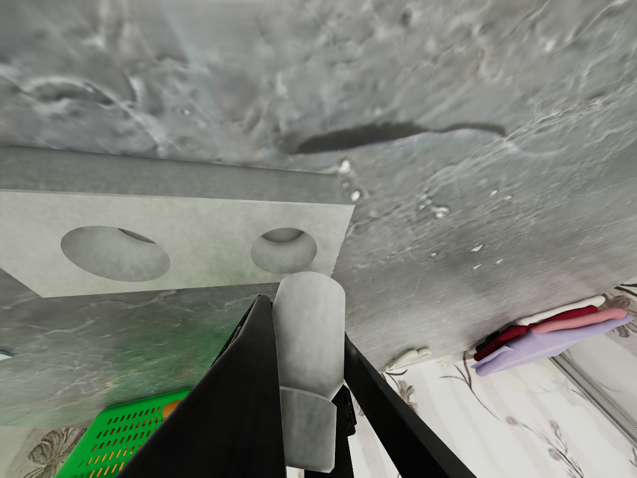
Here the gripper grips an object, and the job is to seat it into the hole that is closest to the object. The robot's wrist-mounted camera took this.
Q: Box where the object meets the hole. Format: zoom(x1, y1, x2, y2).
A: zoom(140, 138, 480, 478)
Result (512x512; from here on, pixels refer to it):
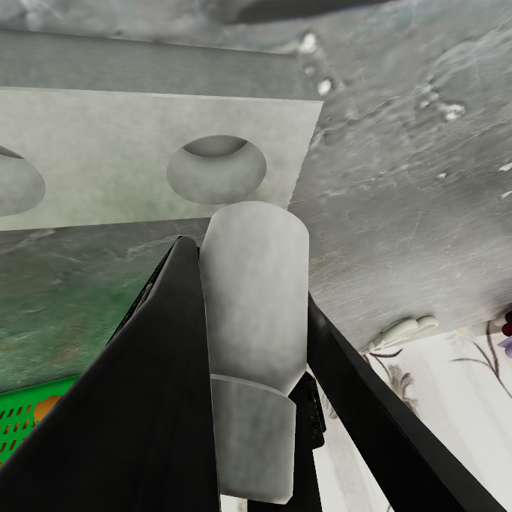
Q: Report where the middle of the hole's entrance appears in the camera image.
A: [218, 173]
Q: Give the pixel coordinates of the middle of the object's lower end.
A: [259, 228]
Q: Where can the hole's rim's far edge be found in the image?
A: [224, 203]
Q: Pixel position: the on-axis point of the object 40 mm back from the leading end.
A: [229, 402]
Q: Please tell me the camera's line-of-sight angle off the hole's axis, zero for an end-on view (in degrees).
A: 46°
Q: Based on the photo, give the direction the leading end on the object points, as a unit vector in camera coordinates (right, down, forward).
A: [0.13, -0.64, 0.75]
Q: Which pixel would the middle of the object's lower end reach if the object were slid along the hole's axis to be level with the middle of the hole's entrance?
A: [250, 184]
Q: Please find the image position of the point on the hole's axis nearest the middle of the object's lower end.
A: [223, 220]
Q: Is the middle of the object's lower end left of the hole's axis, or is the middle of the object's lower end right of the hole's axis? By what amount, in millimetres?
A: Right, 10.1 mm
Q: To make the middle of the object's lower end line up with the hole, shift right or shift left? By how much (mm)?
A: Left, 10.1 mm
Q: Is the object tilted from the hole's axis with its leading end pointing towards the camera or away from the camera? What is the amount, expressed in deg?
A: Away, 3°
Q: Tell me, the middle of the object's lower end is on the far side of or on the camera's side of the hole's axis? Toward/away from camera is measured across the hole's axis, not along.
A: Far side
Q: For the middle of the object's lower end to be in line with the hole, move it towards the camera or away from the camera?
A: Towards
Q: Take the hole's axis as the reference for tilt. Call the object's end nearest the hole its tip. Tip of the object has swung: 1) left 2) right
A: 2
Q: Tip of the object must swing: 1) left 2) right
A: 1
